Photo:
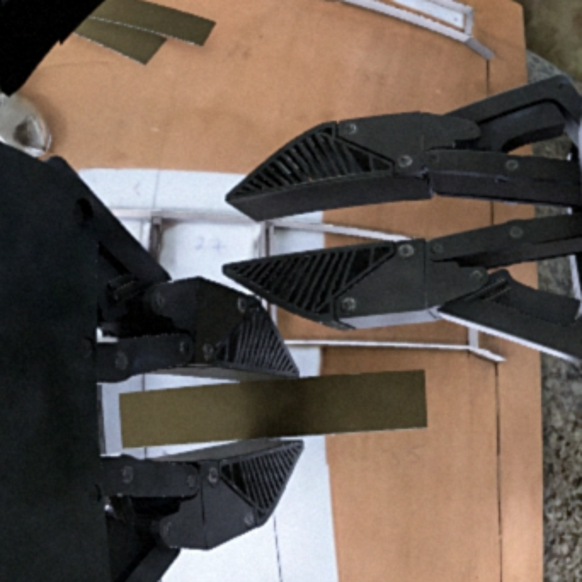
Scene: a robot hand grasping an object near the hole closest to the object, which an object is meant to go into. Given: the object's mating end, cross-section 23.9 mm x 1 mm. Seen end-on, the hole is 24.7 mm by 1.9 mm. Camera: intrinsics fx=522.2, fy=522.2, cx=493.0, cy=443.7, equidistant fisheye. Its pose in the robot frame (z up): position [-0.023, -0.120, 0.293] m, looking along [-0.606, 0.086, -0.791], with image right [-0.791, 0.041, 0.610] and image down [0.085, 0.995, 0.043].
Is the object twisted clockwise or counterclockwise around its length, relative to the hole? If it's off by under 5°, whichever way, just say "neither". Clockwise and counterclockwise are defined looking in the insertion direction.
neither

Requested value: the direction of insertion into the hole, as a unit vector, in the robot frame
[0.91, 0.01, -0.40]

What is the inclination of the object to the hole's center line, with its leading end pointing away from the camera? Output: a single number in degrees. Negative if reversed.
1

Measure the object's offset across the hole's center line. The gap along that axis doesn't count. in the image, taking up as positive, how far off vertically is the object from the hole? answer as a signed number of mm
+2 mm

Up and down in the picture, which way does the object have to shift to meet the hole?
Down

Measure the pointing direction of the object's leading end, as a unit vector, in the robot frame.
[0.90, 0.01, -0.43]

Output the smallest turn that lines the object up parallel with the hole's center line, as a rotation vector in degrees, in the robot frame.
[0, -1, 0]

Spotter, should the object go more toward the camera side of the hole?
No

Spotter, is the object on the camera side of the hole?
Yes
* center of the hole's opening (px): [101, 428]
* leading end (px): [120, 421]
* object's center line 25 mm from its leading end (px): [170, 417]
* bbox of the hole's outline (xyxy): [98, 400, 104, 456]
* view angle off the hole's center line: 61°
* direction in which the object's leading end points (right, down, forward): [-0.98, 0.07, -0.21]
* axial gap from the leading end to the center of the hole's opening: 14 mm
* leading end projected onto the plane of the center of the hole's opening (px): [94, 424]
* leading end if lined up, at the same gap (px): [126, 425]
